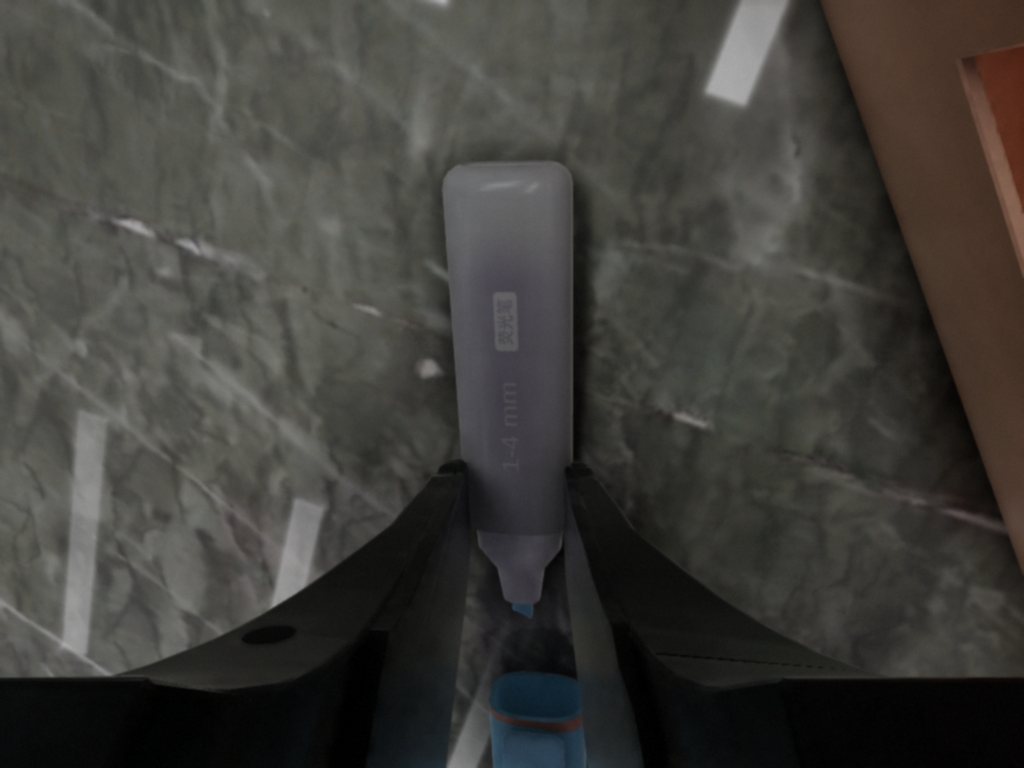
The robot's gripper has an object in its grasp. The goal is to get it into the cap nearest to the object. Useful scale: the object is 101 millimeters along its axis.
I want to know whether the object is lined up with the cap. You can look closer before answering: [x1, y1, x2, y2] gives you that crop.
[440, 430, 750, 740]
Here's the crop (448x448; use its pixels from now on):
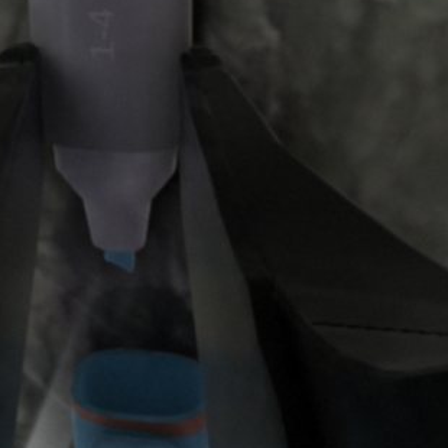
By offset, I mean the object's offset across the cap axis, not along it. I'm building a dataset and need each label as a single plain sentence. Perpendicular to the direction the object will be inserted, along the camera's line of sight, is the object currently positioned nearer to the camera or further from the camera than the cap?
It is positioned further from the camera.
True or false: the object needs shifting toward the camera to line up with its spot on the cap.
True
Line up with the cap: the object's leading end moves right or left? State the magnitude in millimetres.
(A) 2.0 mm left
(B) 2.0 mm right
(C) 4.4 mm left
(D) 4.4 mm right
B
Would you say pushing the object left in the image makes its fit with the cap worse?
Yes
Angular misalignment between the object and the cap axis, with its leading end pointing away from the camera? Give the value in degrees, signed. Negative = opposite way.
3
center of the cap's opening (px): (141, 383)
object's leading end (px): (125, 268)
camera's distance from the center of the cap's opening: 18.2 cm
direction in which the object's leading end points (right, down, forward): [0.03, 0.92, 0.39]
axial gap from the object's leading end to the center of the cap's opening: 20.8 mm
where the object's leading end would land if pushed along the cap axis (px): (129, 370)
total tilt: 3 degrees
